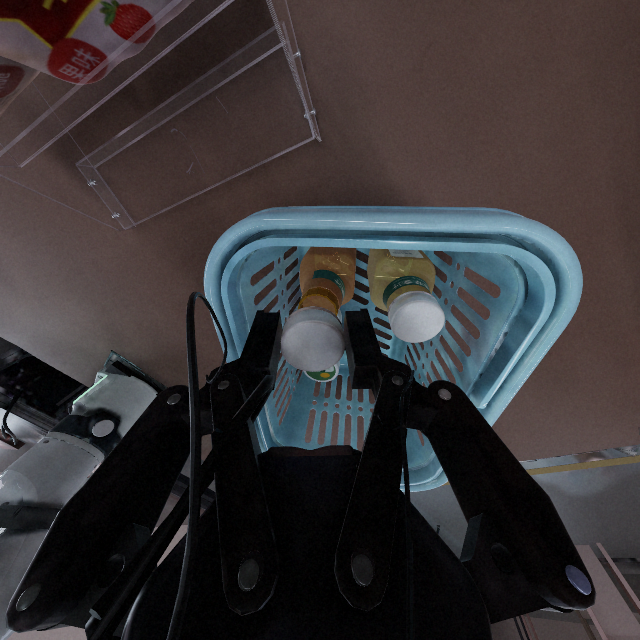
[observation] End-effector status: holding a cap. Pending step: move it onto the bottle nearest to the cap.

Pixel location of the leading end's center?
(313, 332)
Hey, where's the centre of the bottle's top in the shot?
(317, 312)
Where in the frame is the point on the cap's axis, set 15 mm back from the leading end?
(312, 346)
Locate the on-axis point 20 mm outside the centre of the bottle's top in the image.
(313, 326)
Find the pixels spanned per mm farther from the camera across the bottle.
1.0
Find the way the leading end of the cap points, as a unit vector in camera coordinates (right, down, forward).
[-0.02, -0.52, 0.86]
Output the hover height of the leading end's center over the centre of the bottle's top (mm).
35.7 mm
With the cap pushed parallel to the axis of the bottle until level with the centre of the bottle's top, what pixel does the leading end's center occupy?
(321, 306)
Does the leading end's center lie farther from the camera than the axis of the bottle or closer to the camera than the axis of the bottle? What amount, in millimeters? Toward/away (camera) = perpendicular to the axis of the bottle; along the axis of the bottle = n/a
Closer, 6.4 mm
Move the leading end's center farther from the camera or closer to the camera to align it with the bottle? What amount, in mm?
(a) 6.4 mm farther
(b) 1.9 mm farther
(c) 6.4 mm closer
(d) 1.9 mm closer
a
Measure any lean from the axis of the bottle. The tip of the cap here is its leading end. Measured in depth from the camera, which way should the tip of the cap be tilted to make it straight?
Toward the camera
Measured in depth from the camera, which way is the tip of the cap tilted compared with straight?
Away from the camera
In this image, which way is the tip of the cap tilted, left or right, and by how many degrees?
Left, 9 degrees
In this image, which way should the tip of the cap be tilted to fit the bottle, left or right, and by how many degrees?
Right, 9 degrees
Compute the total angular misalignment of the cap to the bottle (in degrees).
10°
